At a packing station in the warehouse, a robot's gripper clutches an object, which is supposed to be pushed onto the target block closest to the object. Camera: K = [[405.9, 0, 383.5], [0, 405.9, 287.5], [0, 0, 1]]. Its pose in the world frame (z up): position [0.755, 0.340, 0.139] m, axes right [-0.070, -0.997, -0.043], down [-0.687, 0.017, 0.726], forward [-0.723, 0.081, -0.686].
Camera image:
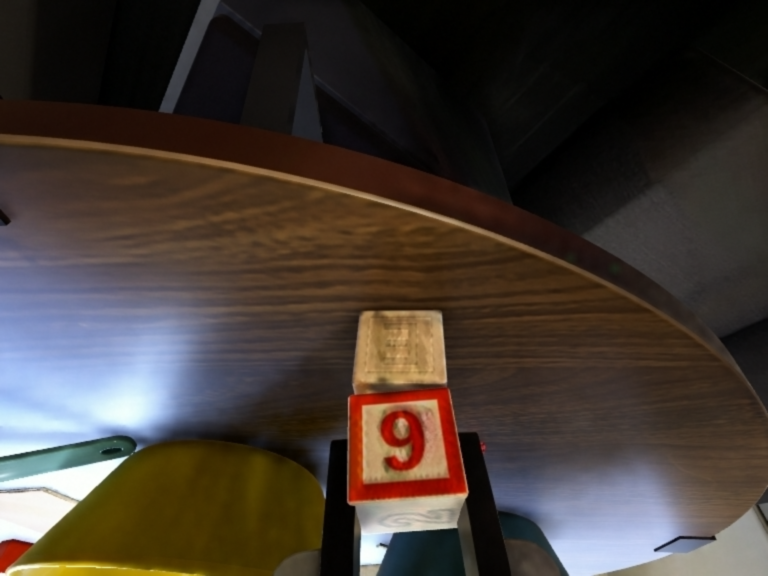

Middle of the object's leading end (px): [400, 413]
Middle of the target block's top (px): [400, 406]
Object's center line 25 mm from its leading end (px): [406, 498]
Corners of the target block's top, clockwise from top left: [350, 383], [448, 383], [444, 426], [360, 425]
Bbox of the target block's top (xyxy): [350, 383, 448, 426]
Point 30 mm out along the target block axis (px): [398, 509]
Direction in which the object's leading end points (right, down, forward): [-0.05, -0.72, 0.70]
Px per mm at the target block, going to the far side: 1.5
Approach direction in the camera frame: [0.04, -0.73, 0.69]
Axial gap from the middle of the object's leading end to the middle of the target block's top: 2.4 mm
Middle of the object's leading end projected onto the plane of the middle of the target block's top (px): [400, 406]
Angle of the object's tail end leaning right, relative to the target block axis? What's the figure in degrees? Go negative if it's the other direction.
5
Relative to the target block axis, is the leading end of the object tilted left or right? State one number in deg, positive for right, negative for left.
-5
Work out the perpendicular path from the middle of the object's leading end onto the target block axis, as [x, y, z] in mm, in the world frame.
[0.3, -0.1, 0.0]
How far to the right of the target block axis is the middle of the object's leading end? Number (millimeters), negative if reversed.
-0.1
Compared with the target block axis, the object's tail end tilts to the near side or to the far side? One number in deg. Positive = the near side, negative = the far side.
1
